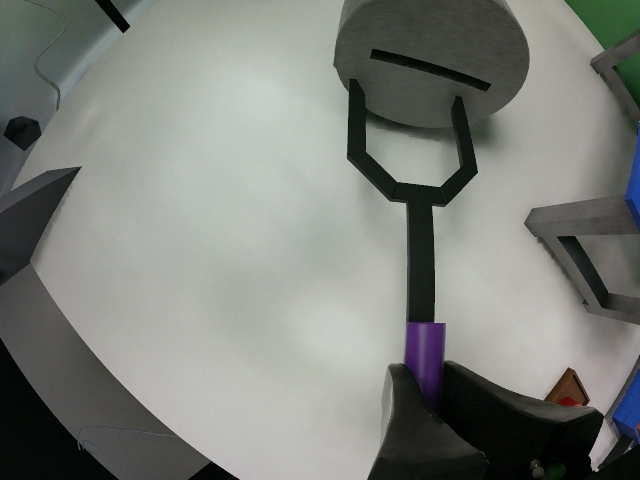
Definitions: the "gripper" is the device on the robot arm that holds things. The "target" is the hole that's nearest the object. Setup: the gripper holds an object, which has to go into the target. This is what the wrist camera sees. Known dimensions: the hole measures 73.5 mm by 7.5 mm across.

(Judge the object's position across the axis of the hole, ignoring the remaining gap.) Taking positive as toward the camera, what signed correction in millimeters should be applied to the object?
+11.4 mm
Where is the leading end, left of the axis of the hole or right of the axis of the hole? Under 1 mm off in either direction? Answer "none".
Left
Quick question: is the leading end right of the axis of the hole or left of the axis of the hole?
Left
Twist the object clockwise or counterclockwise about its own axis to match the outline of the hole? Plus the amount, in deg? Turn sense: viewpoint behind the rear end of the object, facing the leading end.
3° clockwise
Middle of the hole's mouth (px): [434, 69]
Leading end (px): [407, 88]
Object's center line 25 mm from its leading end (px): [411, 119]
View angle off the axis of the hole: 41°
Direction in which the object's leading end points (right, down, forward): [0.07, -0.96, 0.27]
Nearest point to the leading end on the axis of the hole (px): [434, 73]
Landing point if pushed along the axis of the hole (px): [407, 84]
